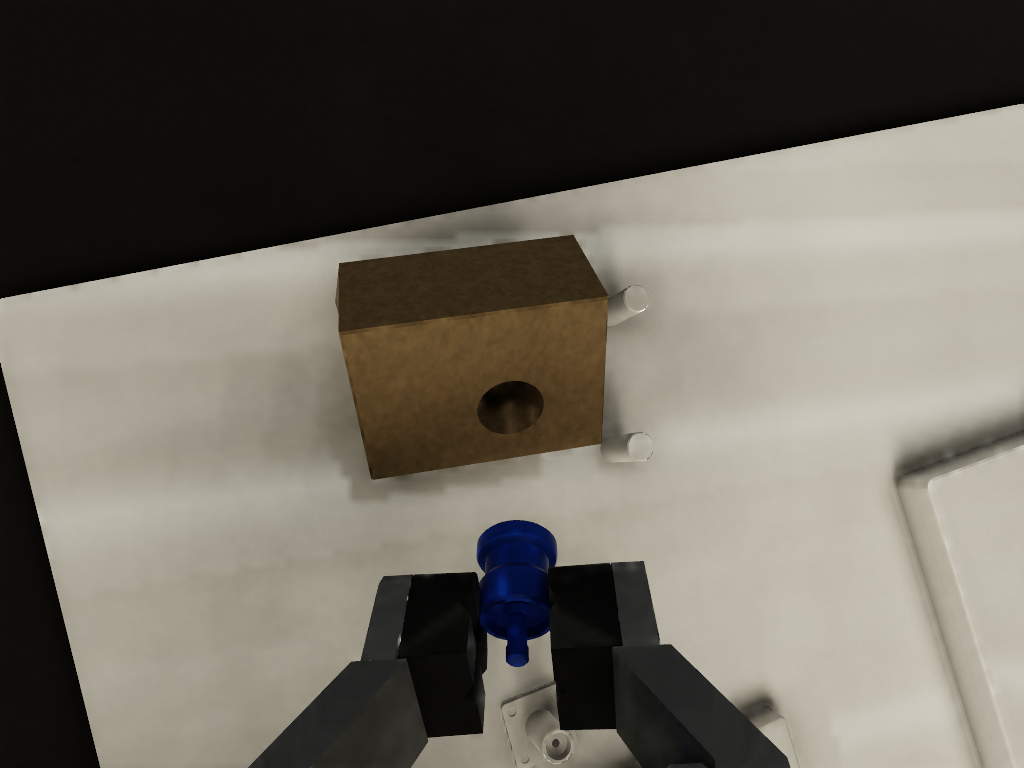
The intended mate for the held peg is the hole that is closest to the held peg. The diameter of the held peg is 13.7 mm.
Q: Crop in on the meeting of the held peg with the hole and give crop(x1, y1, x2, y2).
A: crop(240, 278, 730, 768)
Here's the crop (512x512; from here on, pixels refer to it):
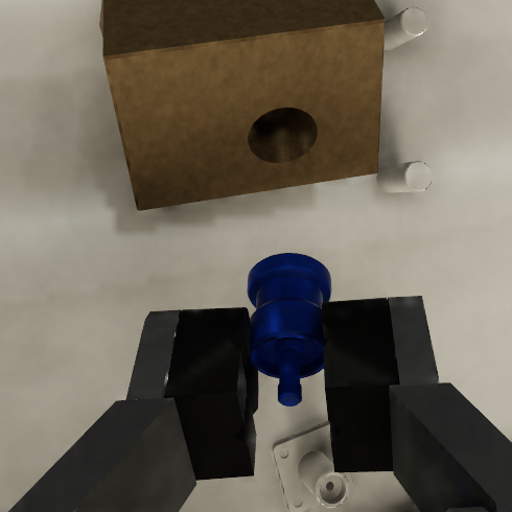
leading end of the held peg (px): (289, 278)
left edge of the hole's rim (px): (248, 145)
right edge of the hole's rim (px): (317, 126)
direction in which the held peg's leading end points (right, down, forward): [0.00, -0.63, 0.77]
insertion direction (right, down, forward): [-0.18, -0.59, 0.78]
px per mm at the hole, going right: 5.0
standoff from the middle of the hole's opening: 36 mm
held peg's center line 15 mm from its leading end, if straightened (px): (308, 356)
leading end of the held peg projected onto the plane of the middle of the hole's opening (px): (255, 141)

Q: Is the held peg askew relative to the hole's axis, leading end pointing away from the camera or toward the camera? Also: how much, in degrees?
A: 0 deg
